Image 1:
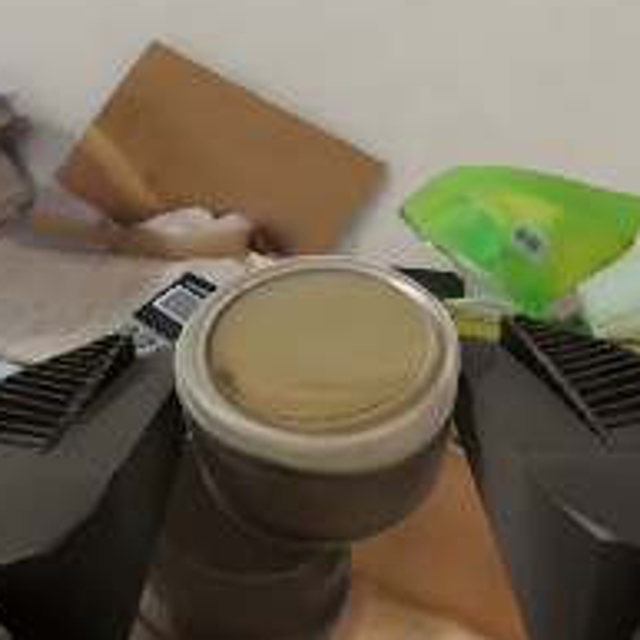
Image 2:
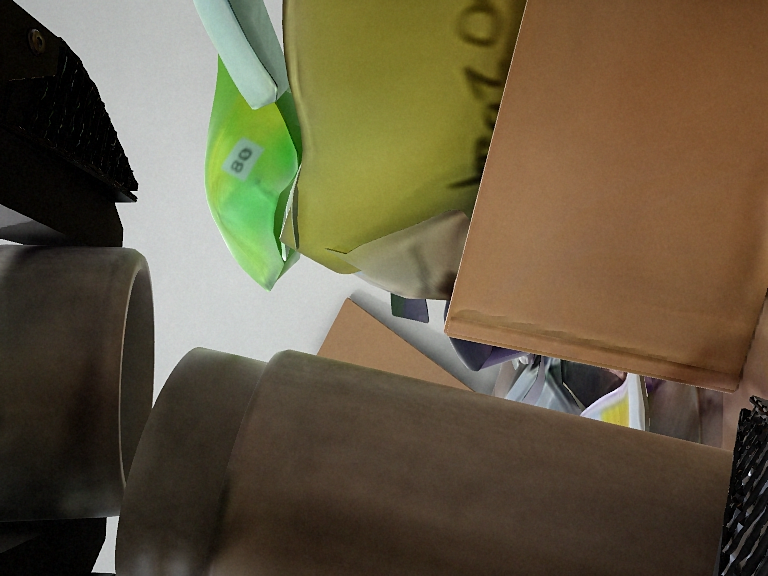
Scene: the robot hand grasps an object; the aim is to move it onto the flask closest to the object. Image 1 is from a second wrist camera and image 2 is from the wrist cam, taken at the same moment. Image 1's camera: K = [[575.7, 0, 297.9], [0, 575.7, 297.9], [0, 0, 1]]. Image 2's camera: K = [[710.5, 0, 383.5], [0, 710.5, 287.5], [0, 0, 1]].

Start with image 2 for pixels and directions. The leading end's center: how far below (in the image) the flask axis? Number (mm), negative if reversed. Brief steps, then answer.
Leading end at (139, 378), flask at (169, 466)
Gap along the axis ≈ 14.7 mm
Pushed straight on, it lands at (199, 392)
Its miss has a component of 78.8 px toward the top of the picture
Scale that way ≈ 4.51 px/mm
Offset = 78.8 / 4.51 = 17.5 mm
Answer: -17.5

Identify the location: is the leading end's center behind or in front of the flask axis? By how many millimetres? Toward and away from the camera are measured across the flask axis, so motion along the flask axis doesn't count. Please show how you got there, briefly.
Image 2: leading end at (139, 378), flask at (169, 466)
Image 1: leading end at (322, 435), flask at (248, 494)
Let g be the gap along the axis, d the offset away from image 2's camera, and s the offset downward in image 2
s ≈ -17.5 mm
In image 2 it looks 12.7 mm out along the axis: 0.96 g - 0.26 d - 0.01 s = 12.7
In image 1 it looks 16.8 mm out along the axis: 0.71 g + 0.7 d - 0.1 s = 16.8
Solving: g = 14.8 mm, d = 6.5 mm
Answer: 6.5 mm behind

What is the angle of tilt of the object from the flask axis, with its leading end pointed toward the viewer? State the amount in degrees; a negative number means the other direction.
-11

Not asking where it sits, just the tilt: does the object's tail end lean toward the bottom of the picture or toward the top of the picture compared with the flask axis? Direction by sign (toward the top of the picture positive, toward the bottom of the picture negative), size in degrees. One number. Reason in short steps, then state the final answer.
Leading end at (139, 378)
30 mm back along its center line: (2, 378)
If it were straight, that would be at (18, 351)
The difference has a component of 31.3 px toward the bottom of the picture
At about 4.4 px/mm, that's 31.3 / 4.4 = 7.1 mm
Its tail end leans asin(7.1 / 30) = 14° that way, so its leading end points toward the top of the picture
Answer: -14
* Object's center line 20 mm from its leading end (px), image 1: (318, 380)
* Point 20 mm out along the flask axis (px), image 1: (257, 432)
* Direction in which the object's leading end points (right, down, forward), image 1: [0.07, 0.79, 0.62]
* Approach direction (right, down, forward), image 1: [-0.15, 0.89, 0.44]
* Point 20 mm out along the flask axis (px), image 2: (83, 446)
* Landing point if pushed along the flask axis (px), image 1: (312, 478)

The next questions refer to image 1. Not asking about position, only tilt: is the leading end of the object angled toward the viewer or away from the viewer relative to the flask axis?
Away

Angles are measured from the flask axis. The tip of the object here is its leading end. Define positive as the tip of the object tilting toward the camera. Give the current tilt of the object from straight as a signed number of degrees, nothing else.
-14
